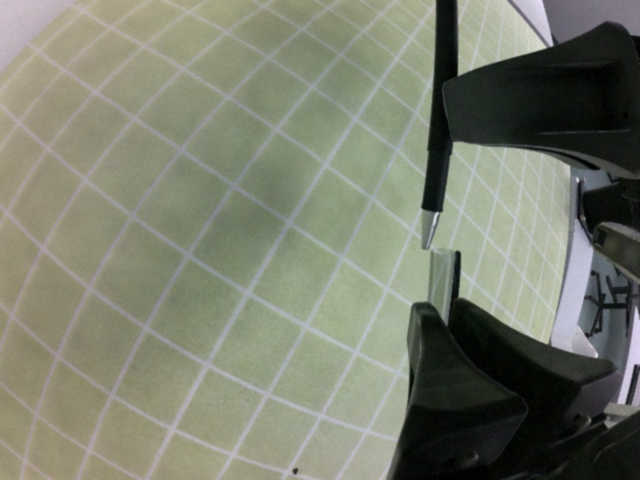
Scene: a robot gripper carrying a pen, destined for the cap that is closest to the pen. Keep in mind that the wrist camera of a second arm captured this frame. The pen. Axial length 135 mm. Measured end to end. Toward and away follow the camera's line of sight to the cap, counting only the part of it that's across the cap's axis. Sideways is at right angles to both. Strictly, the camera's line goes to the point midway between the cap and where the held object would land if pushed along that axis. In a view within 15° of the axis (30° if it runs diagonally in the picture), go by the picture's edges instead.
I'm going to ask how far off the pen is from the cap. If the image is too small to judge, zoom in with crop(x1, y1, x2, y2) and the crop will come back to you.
crop(390, 160, 500, 270)
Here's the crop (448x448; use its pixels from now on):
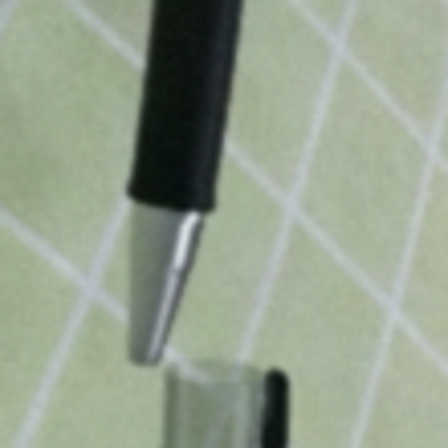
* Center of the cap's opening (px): (214, 371)
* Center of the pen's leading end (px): (142, 362)
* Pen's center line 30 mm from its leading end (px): (193, 44)
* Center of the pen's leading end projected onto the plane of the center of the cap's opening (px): (142, 370)

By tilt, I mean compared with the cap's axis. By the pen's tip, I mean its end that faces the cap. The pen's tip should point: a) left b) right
b

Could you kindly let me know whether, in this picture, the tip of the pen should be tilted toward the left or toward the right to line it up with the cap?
The tip should be tilted toward the right.
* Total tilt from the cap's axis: 9°
